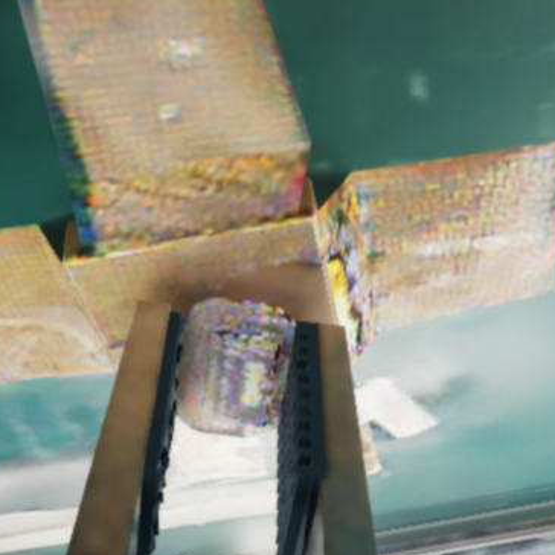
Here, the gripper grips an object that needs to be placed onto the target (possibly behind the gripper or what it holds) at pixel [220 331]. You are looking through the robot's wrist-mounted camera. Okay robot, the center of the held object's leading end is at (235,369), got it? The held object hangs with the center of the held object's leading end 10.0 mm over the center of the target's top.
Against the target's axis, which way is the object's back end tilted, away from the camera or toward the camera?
toward
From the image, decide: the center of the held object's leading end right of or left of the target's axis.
right
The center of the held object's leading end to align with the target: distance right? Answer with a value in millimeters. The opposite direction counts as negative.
-2.4
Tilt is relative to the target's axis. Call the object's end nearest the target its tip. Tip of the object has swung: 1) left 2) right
2
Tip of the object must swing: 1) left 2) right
1
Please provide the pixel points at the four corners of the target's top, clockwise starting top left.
(57,261), (317,212), (355,389), (143,427)
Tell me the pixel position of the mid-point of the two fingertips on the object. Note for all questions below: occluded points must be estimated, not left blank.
(235,367)
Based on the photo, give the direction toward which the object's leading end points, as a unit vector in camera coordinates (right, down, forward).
[-0.06, -0.53, 0.84]
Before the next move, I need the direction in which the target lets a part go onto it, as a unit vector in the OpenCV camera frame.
[-0.10, -0.77, 0.63]
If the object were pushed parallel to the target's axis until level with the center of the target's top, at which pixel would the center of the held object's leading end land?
(233,330)
